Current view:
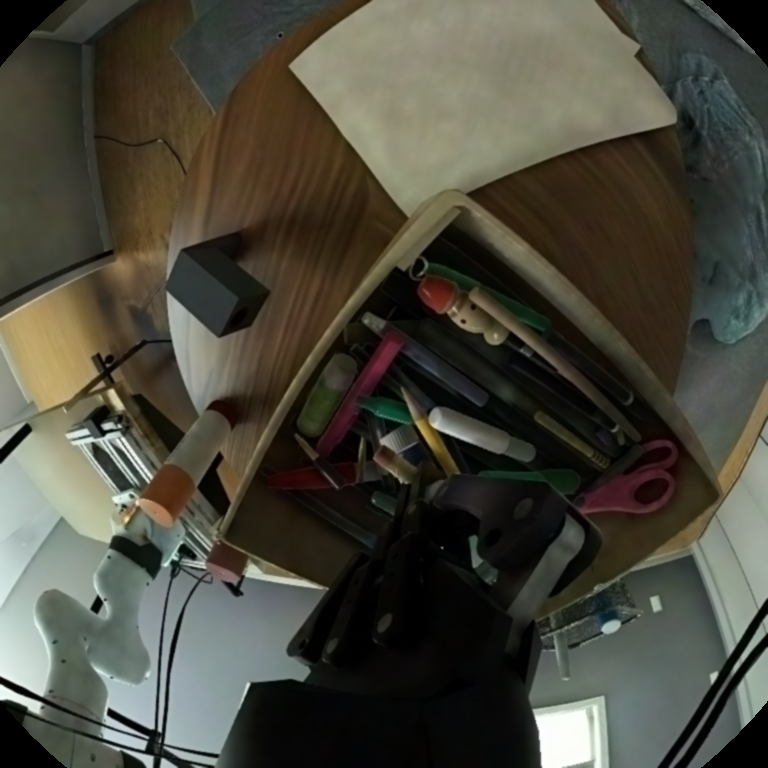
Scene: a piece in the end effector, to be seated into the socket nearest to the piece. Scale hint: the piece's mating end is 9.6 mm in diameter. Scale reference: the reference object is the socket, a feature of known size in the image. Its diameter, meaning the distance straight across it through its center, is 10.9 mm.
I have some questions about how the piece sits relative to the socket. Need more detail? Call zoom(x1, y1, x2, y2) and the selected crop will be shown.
zoom(180, 250, 460, 530)
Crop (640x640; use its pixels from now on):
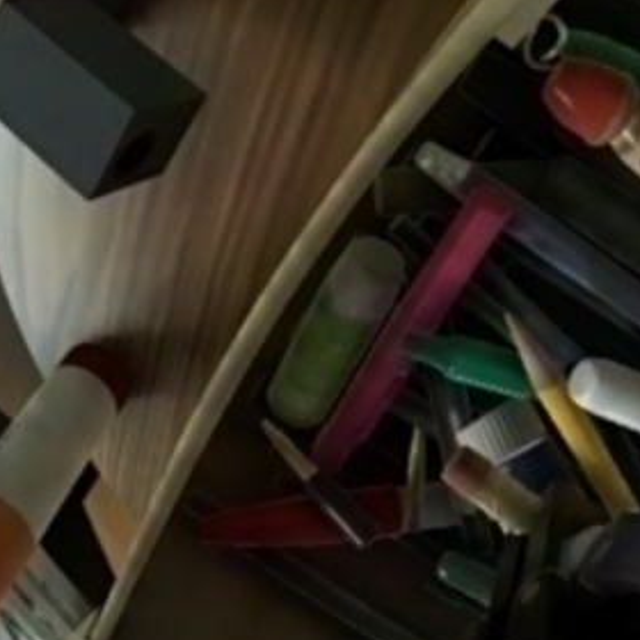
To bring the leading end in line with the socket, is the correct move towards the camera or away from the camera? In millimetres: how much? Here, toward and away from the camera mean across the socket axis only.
13.9 mm towards
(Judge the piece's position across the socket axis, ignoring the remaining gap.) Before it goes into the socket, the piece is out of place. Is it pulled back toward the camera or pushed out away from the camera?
Pushed out
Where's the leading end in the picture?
[453, 460]
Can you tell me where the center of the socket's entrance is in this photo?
[134, 155]
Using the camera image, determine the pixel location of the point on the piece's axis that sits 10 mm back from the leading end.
[489, 488]
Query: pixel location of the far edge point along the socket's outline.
[141, 161]
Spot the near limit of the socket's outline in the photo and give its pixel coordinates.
[127, 147]
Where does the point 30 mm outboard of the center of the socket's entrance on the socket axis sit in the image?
[244, 247]
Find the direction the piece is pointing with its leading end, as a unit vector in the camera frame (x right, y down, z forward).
[-0.78, -0.62, -0.09]
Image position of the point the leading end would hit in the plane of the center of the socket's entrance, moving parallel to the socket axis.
[130, 197]
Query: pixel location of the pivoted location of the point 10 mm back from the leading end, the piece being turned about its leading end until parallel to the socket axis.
[489, 488]
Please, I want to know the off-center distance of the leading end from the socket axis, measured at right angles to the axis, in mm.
15.7
